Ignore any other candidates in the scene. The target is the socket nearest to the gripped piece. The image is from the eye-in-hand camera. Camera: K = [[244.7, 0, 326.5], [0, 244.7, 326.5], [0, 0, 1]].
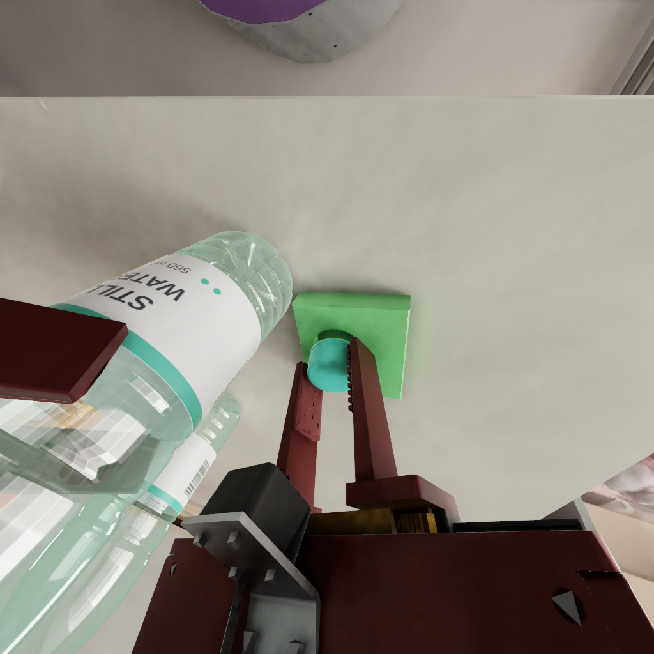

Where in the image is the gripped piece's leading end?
(335, 356)
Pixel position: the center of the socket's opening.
(337, 349)
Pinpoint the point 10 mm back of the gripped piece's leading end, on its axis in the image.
(334, 368)
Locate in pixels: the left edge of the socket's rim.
(313, 340)
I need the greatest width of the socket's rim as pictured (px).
51
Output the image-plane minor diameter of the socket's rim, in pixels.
37
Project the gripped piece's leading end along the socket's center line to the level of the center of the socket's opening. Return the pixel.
(337, 350)
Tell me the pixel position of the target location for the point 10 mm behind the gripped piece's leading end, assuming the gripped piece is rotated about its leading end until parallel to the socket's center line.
(331, 367)
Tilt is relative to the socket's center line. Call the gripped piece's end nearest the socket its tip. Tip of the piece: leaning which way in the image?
Left
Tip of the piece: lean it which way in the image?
Right
